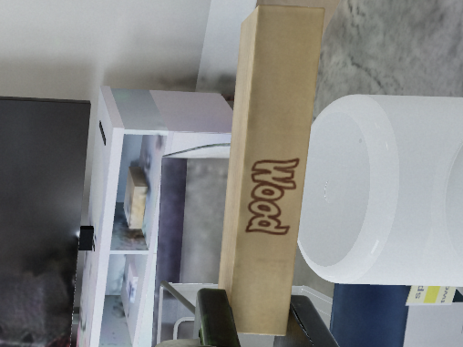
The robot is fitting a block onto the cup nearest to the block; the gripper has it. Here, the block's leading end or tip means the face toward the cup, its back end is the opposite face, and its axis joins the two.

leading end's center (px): (292, 178)
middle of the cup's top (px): (327, 190)
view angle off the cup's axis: 62°
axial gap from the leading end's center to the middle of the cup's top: 0.6 cm
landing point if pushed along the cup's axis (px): (314, 179)
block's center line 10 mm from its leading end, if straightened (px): (254, 177)

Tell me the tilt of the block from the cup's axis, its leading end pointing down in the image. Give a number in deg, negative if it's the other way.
1

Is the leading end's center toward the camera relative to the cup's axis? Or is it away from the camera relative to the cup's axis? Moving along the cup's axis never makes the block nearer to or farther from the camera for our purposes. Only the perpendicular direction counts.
away

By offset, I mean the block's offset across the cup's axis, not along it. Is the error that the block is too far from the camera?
Yes

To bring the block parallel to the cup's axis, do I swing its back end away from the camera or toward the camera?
toward
